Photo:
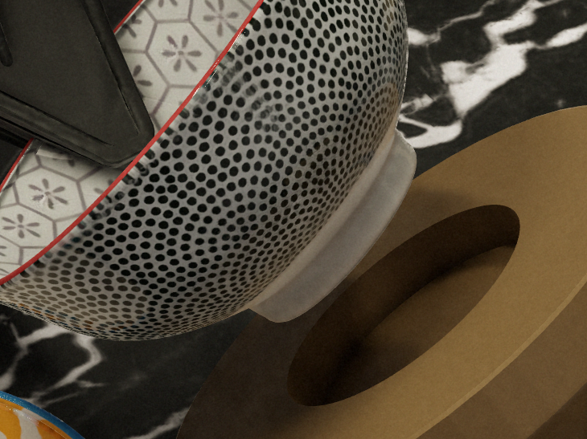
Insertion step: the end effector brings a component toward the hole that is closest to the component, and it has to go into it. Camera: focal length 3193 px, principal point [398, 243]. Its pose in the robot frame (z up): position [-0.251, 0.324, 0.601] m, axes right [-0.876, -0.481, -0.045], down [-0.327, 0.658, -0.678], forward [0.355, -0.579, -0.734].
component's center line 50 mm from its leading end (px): [168, 92]
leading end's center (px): [344, 236]
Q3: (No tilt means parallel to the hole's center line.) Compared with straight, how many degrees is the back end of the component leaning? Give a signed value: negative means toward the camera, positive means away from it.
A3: +3°
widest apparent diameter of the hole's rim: 291 px
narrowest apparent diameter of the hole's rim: 100 px
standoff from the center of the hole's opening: 20.6 mm
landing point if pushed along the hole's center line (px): [401, 304]
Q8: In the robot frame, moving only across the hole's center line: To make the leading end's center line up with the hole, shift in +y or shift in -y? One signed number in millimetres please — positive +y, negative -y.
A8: -0.3
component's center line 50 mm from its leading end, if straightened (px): [201, 64]
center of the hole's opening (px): [402, 303]
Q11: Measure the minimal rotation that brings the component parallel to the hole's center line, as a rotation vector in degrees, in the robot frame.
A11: [5, -9, -4]
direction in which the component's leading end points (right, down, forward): [0.74, 0.61, 0.27]
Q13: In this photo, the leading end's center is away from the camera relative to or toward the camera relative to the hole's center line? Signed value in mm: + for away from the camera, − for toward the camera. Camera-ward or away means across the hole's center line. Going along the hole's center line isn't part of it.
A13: -0.2
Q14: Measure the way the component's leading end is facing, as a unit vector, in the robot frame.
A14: [-0.75, -0.11, -0.65]
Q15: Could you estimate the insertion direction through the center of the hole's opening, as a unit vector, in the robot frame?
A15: [-0.65, 0.00, -0.76]
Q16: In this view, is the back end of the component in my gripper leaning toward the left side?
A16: Yes
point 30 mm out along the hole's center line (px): [318, 203]
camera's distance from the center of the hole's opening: 70.0 cm
